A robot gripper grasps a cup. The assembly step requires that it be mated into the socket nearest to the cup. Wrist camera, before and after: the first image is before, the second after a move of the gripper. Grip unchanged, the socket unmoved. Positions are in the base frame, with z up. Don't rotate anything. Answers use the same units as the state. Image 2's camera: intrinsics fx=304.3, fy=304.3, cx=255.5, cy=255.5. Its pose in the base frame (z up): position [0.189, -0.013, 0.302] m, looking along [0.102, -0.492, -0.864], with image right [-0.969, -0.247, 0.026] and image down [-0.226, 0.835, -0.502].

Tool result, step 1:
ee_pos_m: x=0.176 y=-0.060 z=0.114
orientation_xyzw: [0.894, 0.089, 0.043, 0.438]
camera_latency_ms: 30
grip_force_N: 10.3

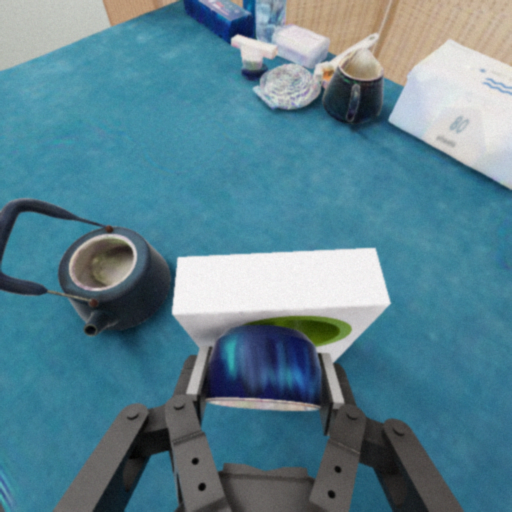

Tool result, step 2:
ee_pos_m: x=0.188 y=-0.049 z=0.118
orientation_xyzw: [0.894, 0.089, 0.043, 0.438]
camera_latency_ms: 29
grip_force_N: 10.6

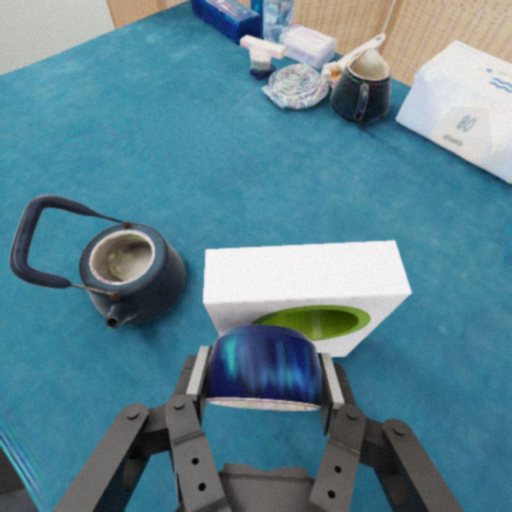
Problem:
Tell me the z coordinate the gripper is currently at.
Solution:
0.118

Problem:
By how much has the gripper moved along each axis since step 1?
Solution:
x=0.012 y=0.011 z=0.004

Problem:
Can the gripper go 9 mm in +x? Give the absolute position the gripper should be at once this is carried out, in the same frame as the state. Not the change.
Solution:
x=0.197 y=-0.049 z=0.118

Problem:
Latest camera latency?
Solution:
29 ms
